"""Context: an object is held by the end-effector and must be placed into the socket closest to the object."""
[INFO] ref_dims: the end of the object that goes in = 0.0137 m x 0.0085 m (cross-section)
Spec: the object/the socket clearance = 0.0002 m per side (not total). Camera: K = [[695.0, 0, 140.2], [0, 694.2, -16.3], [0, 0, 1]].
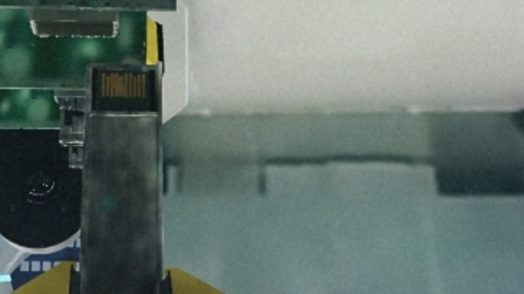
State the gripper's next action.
Turn the object 2° counterclockwise, as seen from its rear end. Move the object 0.0090 m left and 0.0038 m towards the camera. Then push it straight in.
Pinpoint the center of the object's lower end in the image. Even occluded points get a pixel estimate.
(123, 61)
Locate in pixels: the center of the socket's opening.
(74, 28)
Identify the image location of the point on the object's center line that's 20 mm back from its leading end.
(121, 174)
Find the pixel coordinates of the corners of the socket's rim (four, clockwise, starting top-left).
(33, 20), (114, 21), (113, 36), (38, 34)
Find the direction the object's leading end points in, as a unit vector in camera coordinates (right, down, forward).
[0.00, -0.94, 0.34]
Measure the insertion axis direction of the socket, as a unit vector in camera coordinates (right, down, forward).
[0.00, -0.94, 0.33]
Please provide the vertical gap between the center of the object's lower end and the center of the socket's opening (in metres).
0.0051
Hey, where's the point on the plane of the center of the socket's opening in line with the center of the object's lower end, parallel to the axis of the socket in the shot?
(123, 34)
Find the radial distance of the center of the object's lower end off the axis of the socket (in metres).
0.0097
